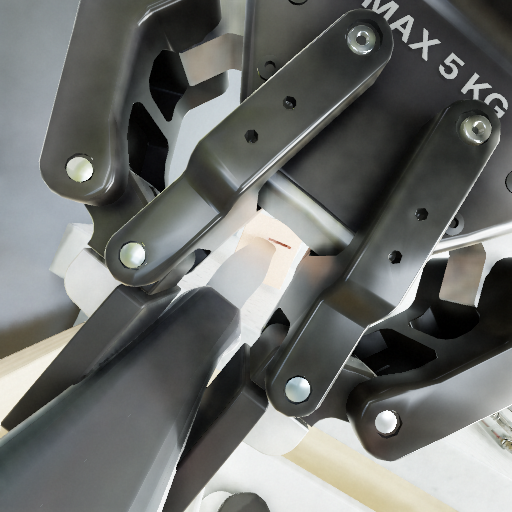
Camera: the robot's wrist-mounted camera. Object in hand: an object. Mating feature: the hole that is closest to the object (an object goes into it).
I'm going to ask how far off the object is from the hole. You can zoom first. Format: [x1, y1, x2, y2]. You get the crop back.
[230, 190, 330, 290]
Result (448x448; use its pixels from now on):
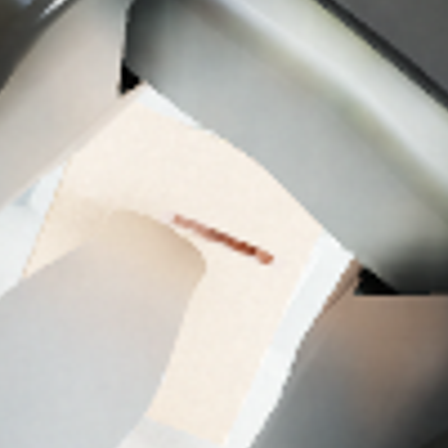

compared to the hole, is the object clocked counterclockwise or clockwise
clockwise

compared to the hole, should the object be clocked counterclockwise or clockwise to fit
counterclockwise

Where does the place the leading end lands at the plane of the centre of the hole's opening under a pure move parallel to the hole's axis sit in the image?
x=168, y=228

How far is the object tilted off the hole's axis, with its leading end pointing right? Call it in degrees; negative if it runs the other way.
14

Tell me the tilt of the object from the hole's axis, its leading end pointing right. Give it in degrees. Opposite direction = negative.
14

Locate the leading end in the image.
x=168, y=228

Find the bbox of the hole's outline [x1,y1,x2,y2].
[170, 212, 276, 266]

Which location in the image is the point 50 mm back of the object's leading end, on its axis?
x=139, y=272

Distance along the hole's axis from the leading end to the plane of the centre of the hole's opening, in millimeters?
Hard to tell when looking along the axis: roughly 0 to 11 mm. A look from the side would help.

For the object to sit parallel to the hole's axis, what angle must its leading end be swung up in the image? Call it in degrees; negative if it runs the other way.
-6

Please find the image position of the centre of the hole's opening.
x=223, y=239

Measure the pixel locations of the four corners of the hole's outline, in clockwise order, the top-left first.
x=175, y=212, x=276, y=255, x=270, y=266, x=170, y=224

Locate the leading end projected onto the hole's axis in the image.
x=224, y=240

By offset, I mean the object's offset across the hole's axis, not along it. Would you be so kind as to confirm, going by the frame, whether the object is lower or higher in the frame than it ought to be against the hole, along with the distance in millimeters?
Higher, 3.2 mm
